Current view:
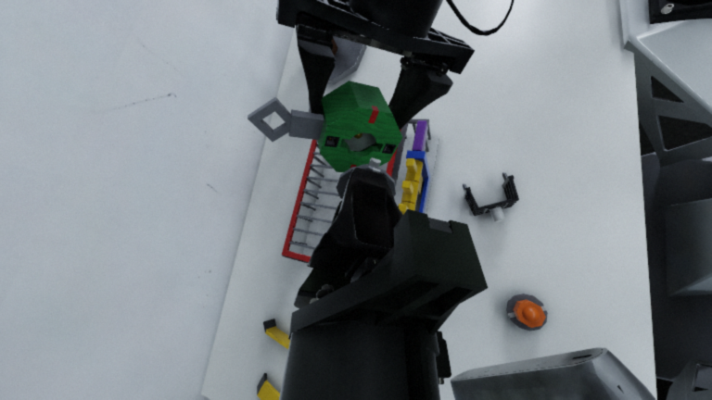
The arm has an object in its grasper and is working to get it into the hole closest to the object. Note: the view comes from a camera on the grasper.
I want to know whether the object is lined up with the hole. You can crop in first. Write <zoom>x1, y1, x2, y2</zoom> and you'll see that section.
<zoom>310, 90, 420, 200</zoom>
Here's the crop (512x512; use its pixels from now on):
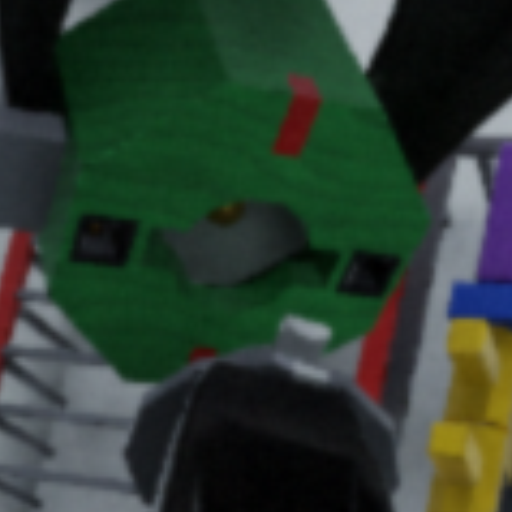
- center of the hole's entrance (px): [241, 258]
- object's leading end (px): [268, 397]
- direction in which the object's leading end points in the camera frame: [0.10, -0.74, 0.66]
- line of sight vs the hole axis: 42°
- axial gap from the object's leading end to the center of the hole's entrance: 38.2 mm
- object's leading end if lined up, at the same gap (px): [294, 411]
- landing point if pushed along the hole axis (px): [217, 242]
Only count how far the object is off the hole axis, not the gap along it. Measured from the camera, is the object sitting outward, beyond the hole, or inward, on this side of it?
Inward
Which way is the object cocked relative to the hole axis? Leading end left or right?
right
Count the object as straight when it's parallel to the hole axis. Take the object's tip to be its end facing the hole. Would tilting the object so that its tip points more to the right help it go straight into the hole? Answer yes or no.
no
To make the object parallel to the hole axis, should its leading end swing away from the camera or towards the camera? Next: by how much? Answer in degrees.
towards, 9°
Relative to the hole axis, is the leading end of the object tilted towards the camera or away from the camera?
away
